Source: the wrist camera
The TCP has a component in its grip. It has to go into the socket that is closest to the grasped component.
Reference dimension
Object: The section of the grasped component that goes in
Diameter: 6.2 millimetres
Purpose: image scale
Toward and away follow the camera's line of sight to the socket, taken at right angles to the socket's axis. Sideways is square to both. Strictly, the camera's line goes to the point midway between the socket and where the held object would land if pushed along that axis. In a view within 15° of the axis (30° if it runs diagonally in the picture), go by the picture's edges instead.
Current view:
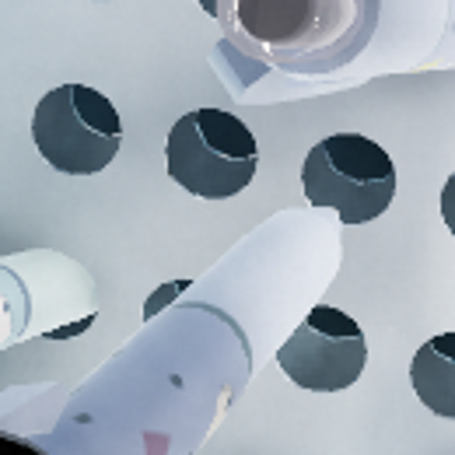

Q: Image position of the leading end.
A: [330, 217]

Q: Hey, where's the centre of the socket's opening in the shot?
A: [348, 180]

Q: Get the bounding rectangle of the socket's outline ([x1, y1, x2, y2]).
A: [300, 133, 395, 226]

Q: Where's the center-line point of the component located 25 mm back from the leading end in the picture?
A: [271, 278]

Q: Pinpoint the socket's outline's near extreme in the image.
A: [366, 136]

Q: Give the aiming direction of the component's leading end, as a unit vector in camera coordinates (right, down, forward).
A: [0.31, -0.22, 0.93]

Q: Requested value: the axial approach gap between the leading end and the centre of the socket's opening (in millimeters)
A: 17.9

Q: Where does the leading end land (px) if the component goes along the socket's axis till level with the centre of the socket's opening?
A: [347, 176]

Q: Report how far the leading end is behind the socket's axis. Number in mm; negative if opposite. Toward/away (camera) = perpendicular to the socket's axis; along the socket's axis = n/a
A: -0.4

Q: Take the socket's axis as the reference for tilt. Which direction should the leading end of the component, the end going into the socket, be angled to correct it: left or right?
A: left
